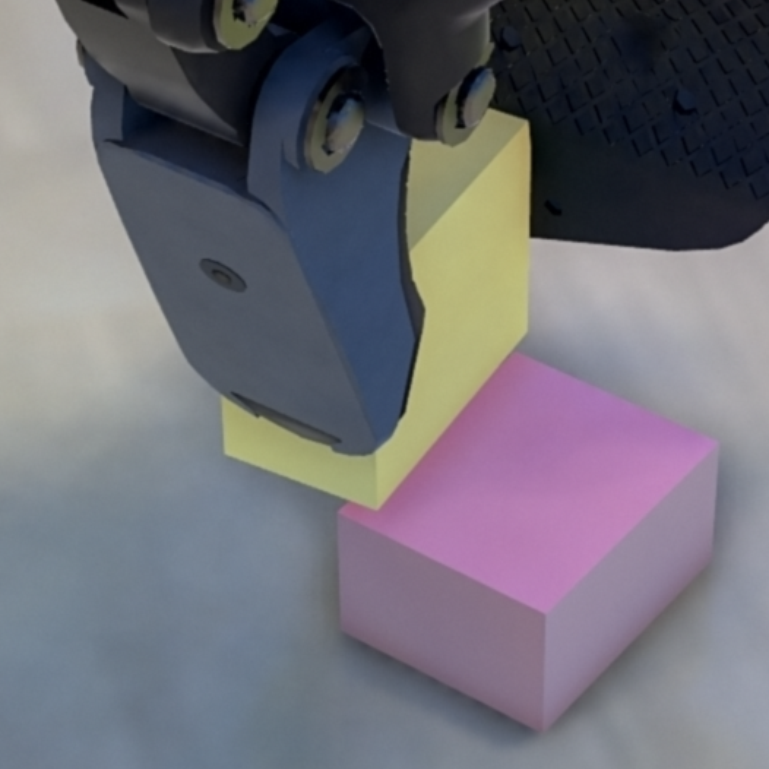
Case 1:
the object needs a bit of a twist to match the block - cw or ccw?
cw

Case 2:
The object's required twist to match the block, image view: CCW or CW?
CW

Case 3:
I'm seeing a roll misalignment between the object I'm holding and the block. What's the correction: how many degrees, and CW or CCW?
7° CW

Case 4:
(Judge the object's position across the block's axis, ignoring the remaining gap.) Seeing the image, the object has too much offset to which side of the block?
The left

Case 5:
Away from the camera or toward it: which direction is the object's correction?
Toward the camera.

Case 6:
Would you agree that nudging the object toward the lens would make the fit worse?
No
